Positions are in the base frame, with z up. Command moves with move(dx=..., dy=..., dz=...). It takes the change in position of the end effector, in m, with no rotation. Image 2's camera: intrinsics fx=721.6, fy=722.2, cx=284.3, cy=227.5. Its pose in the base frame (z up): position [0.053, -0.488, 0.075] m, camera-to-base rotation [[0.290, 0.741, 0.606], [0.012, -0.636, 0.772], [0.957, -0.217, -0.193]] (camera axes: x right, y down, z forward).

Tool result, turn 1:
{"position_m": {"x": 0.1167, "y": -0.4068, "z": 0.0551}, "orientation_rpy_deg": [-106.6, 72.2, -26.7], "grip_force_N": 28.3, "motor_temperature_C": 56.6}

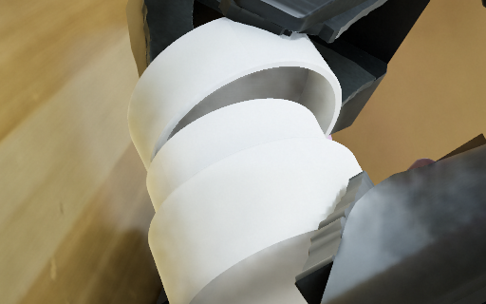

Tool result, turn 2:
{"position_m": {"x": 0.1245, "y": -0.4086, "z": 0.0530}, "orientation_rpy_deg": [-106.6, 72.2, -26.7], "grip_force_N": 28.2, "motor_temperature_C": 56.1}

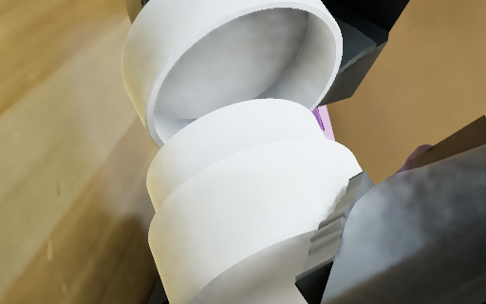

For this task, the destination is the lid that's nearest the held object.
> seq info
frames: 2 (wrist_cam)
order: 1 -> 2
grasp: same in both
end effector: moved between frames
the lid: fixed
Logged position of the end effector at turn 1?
{"x": 0.1167, "y": -0.4068, "z": 0.0551}

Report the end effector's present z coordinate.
0.0530
